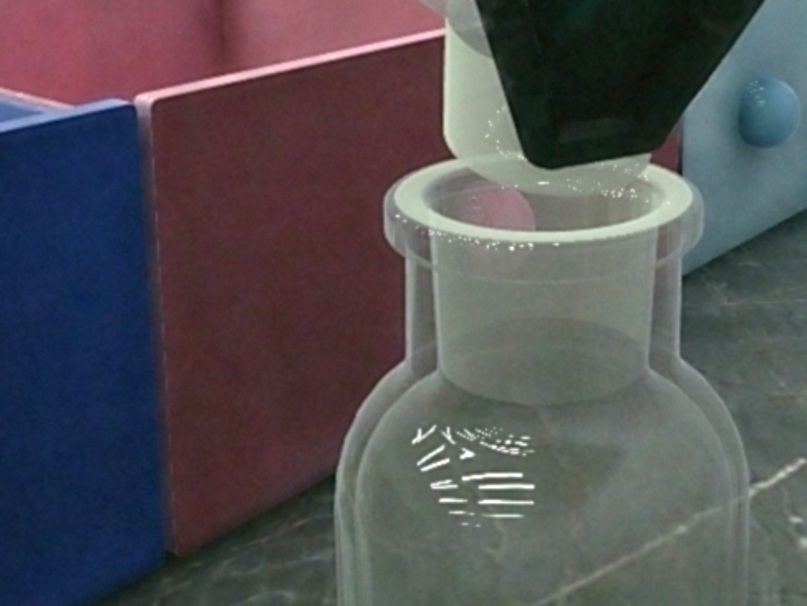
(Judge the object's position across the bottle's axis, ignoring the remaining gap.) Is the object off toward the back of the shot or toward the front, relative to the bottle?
Toward the back

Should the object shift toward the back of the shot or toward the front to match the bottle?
Toward the front

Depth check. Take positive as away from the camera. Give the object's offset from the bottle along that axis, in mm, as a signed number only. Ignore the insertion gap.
+2

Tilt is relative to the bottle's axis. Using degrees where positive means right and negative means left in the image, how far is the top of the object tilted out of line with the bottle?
7°

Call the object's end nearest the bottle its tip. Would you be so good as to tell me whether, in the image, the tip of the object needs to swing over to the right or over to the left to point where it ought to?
It needs to swing 7° over to the right.

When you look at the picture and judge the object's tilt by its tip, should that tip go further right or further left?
The tip should go further right.

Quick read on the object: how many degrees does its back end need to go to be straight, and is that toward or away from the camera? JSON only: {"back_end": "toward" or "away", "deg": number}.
{"back_end": "away", "deg": 17}

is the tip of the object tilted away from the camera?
yes
